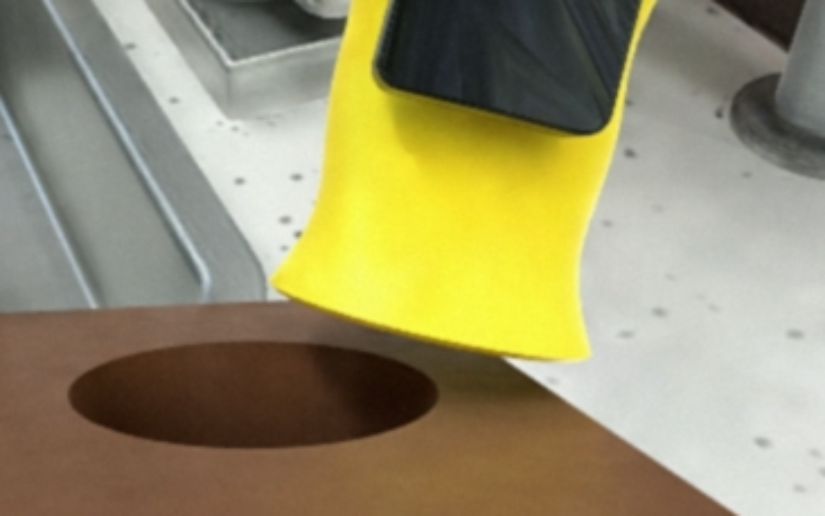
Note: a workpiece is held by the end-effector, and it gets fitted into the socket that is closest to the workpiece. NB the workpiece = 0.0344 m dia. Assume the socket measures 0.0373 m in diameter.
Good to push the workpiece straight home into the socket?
No. Tilt the workpiece's rear end 12° to the left and 5° nearer to the camera, pivoting on its leading end. Move the workpiece 18 mm to the left and 9 mm nearer to the camera. Then guide it straight in.
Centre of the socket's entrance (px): [252, 386]
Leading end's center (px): [425, 319]
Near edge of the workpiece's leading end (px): [442, 346]
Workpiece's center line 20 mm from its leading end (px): [465, 136]
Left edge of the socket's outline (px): [72, 383]
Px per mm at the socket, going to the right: 9.8
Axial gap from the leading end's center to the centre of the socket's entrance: 5 mm
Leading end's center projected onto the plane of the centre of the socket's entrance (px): [425, 367]
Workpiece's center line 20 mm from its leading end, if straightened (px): [427, 133]
